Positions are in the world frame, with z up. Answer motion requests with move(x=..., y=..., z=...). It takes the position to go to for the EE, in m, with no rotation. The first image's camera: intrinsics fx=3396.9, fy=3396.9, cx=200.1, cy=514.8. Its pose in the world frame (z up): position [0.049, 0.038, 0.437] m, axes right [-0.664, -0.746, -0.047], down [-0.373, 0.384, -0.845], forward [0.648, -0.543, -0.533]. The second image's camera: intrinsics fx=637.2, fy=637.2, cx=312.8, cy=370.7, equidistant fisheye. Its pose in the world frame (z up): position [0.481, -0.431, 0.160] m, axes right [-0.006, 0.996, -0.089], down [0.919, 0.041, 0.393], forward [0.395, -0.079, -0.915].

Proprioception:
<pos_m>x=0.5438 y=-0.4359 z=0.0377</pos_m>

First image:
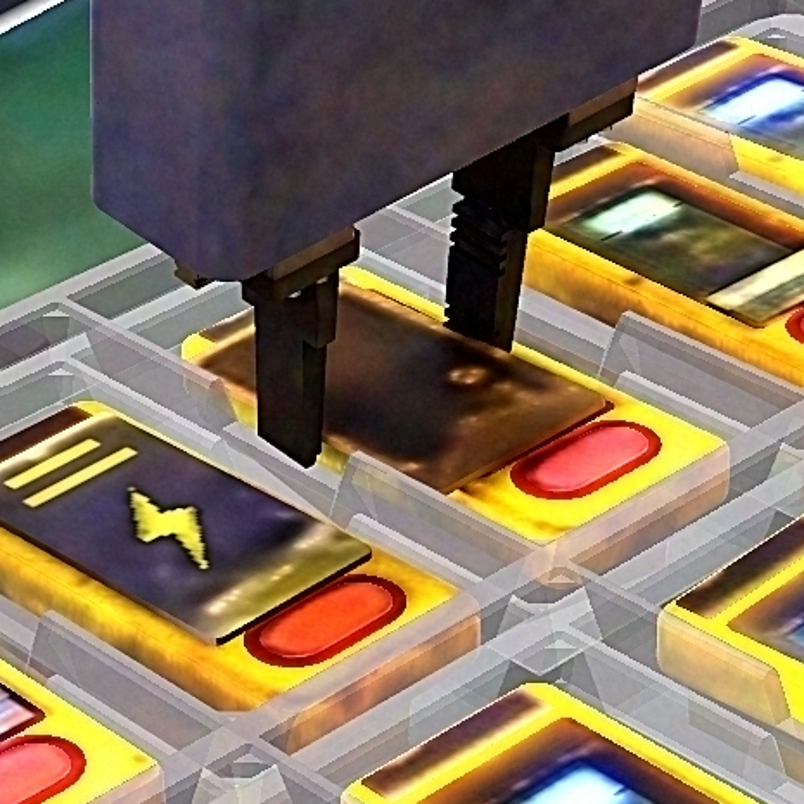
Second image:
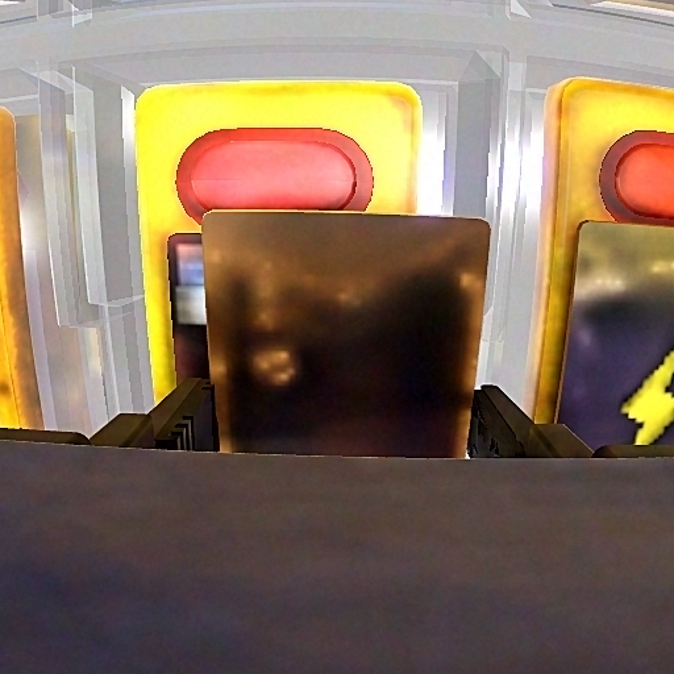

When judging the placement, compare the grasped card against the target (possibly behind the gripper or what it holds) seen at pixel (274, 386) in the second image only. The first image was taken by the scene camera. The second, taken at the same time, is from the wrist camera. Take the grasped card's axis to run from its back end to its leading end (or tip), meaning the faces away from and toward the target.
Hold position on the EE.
move(x=0.5438, y=-0.4359, z=0.0377)
